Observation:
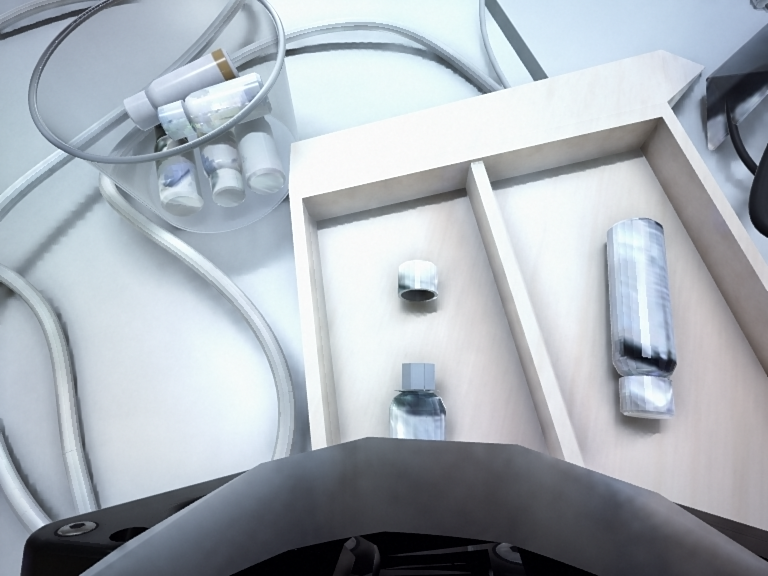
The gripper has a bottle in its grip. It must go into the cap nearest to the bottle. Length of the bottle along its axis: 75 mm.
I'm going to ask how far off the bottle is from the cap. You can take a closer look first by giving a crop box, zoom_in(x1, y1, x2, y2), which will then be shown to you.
zoom_in(270, 220, 530, 480)
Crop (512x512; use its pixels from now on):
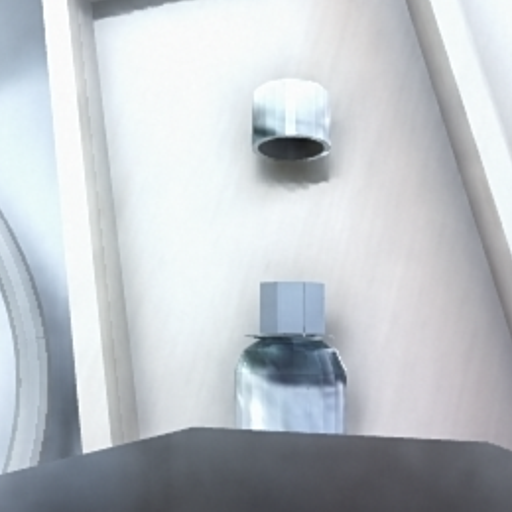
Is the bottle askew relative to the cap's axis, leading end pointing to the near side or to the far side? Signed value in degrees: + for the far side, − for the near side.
-8
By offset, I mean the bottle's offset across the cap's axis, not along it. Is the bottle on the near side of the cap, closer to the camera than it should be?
Yes
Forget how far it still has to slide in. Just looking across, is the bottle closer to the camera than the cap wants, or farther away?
closer
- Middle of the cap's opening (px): [291, 148]
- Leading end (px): [292, 283]
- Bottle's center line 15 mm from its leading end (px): [293, 361]
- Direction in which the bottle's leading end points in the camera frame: [0.01, -0.97, 0.22]
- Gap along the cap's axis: 31.8 mm
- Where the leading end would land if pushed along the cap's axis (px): [291, 134]
